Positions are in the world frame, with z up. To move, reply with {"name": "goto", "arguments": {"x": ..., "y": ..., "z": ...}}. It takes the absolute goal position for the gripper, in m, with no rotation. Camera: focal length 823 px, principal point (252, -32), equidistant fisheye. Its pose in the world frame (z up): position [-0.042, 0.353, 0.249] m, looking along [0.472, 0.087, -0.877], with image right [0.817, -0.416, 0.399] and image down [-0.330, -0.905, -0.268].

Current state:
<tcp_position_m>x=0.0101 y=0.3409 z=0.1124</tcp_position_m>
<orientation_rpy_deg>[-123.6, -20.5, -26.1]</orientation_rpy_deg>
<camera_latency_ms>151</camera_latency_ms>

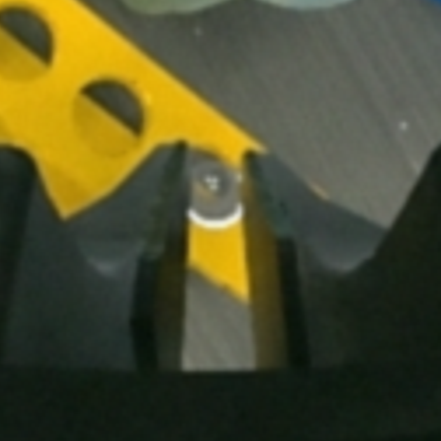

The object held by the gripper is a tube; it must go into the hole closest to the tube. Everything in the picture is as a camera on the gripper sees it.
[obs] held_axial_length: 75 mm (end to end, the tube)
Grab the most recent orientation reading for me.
[-123.6, -20.5, -26.1]

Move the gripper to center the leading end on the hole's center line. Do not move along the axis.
{"name": "goto", "arguments": {"x": 0.0097, "y": 0.3407, "z": 0.1124}}

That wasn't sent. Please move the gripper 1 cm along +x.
{"name": "goto", "arguments": {"x": 0.0201, "y": 0.3409, "z": 0.1124}}
